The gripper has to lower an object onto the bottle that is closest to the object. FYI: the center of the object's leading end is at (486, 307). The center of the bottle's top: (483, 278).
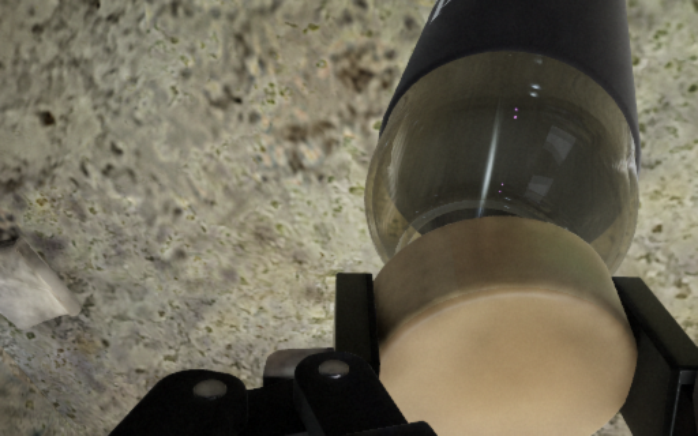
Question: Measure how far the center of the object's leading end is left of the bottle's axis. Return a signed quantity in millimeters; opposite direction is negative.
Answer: -1.6
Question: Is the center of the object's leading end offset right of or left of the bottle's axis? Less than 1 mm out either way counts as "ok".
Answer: right
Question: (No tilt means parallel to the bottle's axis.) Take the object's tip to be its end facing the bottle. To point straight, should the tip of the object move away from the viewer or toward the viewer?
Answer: away
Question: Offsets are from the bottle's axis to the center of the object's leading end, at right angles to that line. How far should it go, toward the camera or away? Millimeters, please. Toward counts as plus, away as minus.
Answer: -3.3 mm
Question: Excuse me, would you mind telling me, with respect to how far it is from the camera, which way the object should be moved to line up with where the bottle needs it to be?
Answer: Farther from the camera
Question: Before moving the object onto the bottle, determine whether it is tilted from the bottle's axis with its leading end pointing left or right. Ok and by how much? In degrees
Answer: 13.9° left
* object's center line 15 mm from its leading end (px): (497, 362)
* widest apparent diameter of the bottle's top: 189 px
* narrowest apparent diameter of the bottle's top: 146 px
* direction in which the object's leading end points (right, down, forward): [0.00, -0.61, 0.79]
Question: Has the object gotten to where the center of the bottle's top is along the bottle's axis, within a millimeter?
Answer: no
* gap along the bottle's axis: 13.8 mm
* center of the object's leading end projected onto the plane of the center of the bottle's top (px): (493, 267)
